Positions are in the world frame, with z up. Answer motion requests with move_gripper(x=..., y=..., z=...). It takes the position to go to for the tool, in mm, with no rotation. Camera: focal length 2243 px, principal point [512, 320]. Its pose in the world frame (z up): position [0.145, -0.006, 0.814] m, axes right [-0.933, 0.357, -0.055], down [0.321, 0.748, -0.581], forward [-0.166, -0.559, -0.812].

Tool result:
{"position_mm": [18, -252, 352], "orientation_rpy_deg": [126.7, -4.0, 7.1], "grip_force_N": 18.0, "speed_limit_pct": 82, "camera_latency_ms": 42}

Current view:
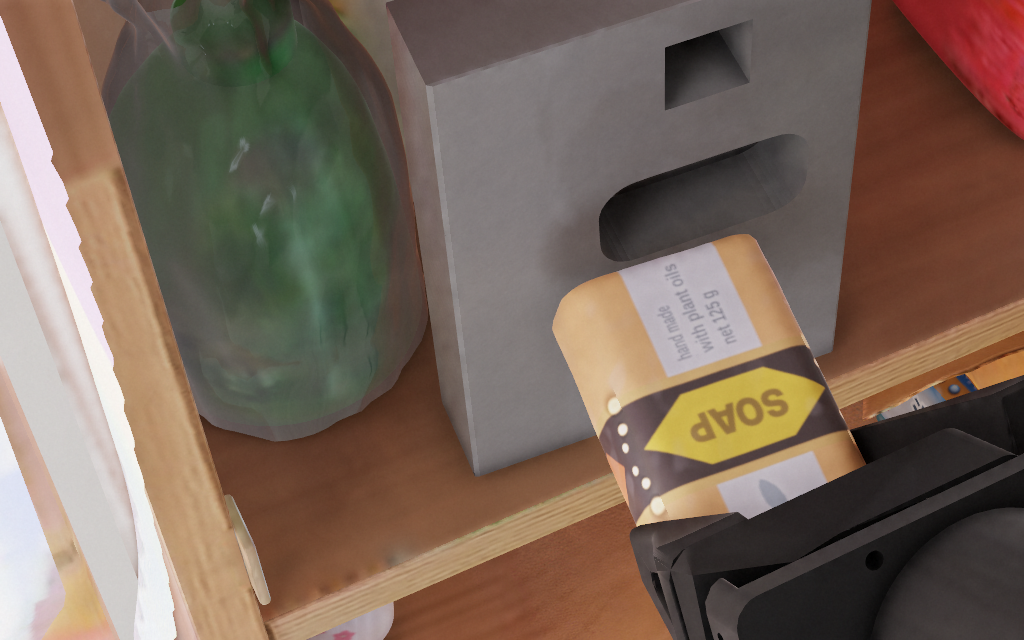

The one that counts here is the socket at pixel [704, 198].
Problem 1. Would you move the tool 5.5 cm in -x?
move_gripper(x=-37, y=-252, z=352)

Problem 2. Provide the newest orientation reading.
[126.7, -4.0, 7.1]
